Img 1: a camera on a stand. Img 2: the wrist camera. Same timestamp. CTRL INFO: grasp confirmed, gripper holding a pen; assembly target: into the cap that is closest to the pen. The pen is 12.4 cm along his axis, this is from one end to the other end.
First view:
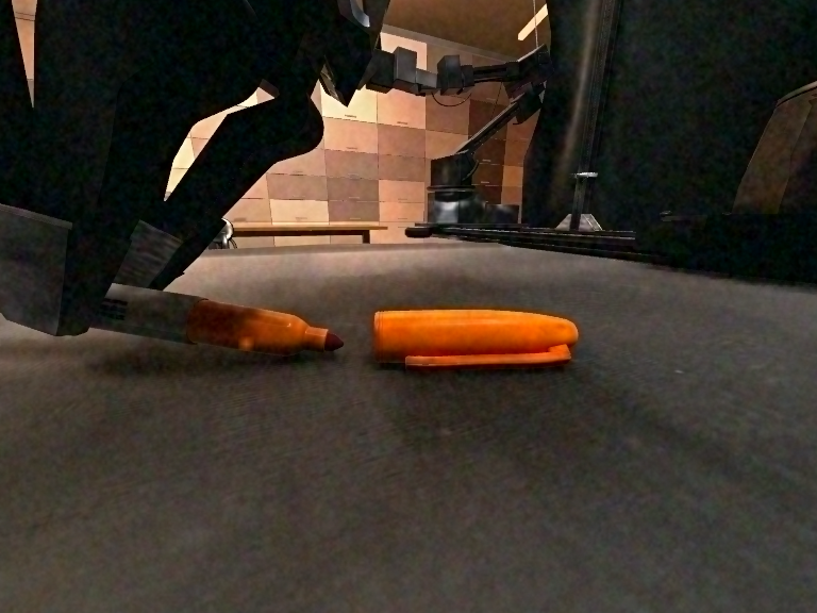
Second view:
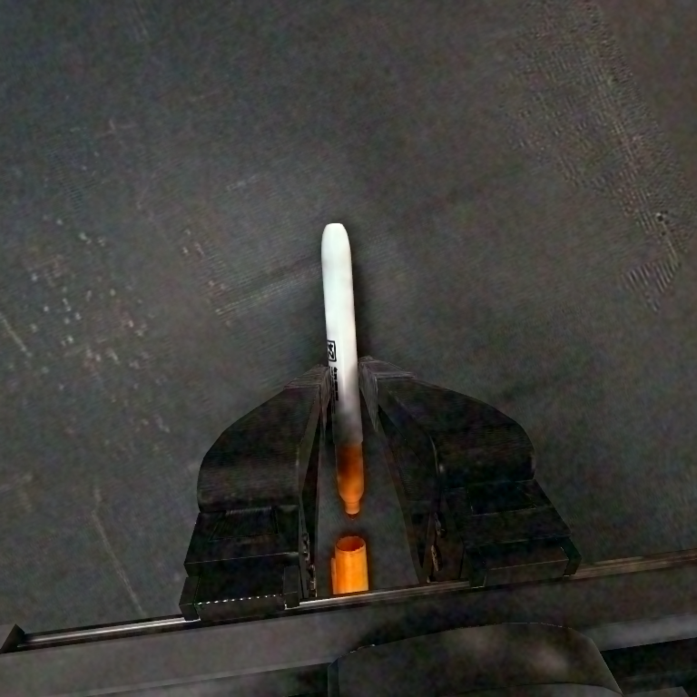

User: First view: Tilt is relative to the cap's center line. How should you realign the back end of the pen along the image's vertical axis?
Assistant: Tilt it down
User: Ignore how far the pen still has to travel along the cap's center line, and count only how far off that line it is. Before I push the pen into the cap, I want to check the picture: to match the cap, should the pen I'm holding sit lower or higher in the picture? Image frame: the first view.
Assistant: higher
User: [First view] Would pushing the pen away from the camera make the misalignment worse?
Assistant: Yes
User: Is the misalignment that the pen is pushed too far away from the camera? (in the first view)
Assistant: Yes
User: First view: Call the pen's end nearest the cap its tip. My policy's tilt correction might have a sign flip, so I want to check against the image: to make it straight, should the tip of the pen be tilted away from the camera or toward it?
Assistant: The tip should be tilted toward the camera.
